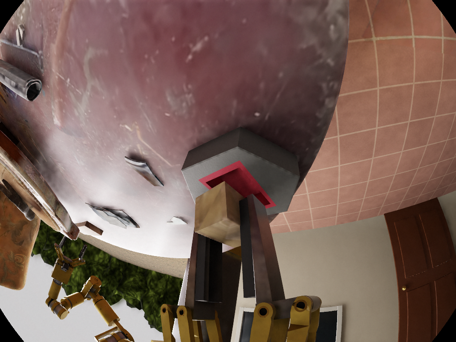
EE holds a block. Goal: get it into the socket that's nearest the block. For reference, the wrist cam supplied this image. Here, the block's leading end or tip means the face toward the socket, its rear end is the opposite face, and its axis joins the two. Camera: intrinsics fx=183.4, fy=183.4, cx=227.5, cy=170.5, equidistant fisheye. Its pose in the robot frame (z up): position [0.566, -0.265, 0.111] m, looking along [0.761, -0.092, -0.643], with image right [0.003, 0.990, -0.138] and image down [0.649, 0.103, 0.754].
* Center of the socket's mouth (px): (239, 193)
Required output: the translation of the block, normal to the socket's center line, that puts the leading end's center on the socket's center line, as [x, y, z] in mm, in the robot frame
[3.9, 7.9, 0.0]
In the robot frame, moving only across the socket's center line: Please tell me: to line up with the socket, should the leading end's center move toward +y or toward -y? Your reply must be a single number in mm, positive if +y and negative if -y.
+7.9
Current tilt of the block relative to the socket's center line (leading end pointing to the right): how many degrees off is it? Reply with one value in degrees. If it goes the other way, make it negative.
-11
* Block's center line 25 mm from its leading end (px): (230, 232)
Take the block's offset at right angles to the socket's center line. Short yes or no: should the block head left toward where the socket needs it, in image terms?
No
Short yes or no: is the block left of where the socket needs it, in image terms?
Yes
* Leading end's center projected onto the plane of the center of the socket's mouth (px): (230, 190)
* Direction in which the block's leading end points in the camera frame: [-0.06, -0.75, 0.66]
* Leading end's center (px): (228, 203)
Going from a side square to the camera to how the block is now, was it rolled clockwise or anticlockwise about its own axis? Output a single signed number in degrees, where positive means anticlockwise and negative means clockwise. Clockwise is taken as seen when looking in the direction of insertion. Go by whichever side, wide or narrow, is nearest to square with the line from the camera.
+32
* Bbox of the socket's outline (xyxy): [207, 167, 269, 212]
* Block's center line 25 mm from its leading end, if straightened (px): (224, 232)
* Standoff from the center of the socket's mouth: 13.3 mm
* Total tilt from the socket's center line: 12 deg
